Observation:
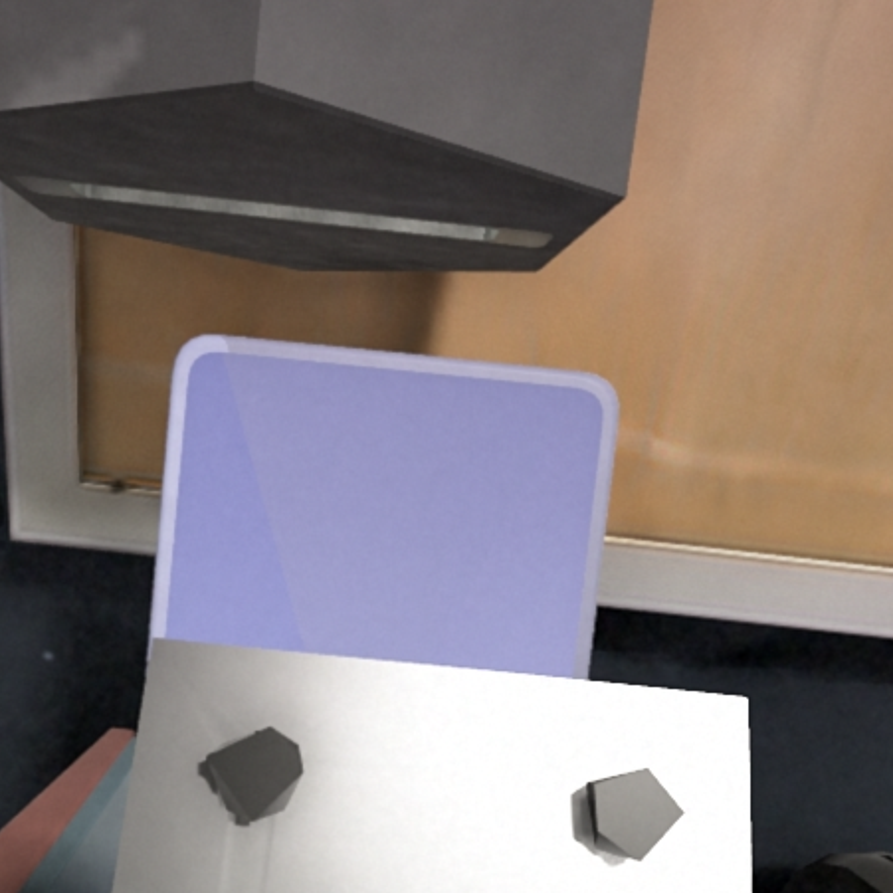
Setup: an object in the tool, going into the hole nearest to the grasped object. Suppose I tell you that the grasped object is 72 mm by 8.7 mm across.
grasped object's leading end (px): [398, 355]
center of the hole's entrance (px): [286, 212]
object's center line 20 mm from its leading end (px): [386, 478]
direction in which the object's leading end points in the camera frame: [0.10, -0.99, -0.07]
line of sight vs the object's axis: 81 degrees
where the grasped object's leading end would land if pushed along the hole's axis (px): [414, 210]

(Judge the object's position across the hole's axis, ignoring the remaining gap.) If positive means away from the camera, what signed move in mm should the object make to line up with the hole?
+11.7 mm

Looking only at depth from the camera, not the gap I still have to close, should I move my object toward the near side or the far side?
Toward the far side.

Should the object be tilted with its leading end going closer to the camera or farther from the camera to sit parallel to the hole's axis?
closer

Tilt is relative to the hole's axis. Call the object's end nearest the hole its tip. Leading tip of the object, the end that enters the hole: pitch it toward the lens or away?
Toward the lens

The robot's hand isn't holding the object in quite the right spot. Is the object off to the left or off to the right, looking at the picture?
It's off to the right.

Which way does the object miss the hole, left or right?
right
